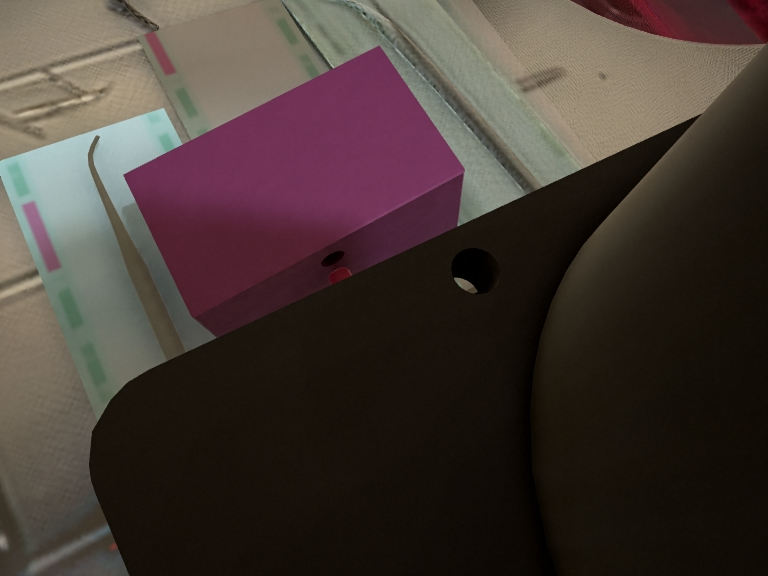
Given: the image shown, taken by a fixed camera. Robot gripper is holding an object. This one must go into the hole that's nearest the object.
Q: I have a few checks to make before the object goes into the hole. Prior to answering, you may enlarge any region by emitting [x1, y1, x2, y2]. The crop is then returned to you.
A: [290, 210, 390, 310]
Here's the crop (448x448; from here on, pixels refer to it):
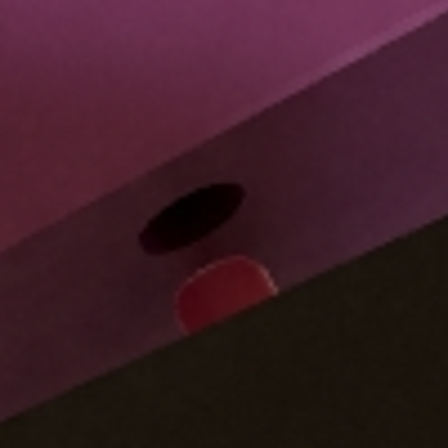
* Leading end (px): (212, 280)
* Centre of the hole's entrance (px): (191, 218)
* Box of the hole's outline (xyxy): [137, 182, 245, 254]
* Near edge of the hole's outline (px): (179, 198)
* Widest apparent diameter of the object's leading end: 101 px
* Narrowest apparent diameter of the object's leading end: 34 px
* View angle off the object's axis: 70°
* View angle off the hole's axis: 68°
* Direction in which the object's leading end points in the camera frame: [-0.50, -0.81, 0.29]
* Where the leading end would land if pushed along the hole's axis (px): (198, 256)

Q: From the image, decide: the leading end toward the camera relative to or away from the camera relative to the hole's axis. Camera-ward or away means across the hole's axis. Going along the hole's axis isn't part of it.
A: Away

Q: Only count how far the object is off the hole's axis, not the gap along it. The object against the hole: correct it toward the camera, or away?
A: toward the camera
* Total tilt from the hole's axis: 1°
